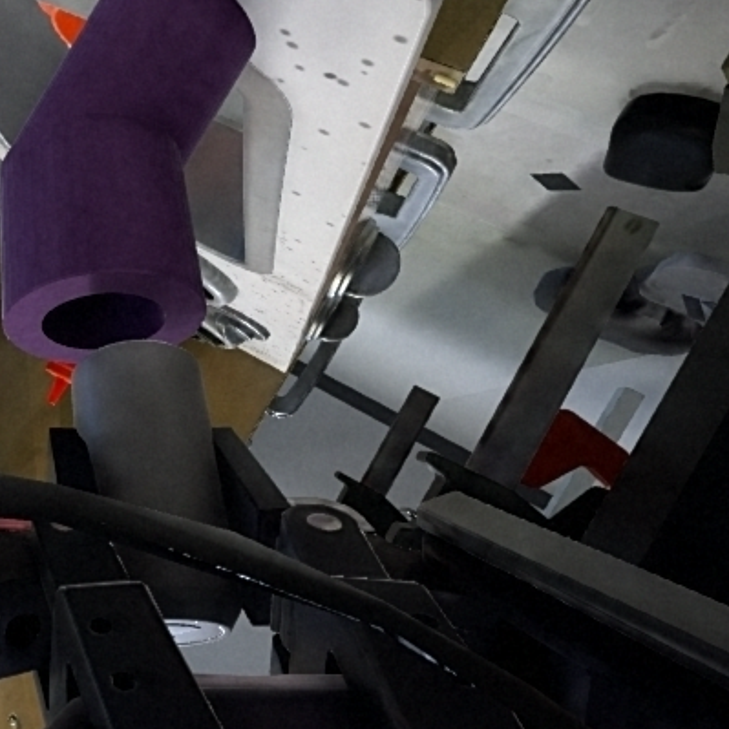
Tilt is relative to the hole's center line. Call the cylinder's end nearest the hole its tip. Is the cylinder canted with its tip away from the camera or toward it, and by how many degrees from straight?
Tip away from the camera, 6.2°
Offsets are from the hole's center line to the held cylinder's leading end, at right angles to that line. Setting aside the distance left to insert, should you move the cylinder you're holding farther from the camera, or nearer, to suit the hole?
Farther
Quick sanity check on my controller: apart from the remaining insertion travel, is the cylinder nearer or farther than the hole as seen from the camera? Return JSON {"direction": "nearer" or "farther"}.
{"direction": "nearer"}
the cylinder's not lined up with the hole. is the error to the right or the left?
to the right
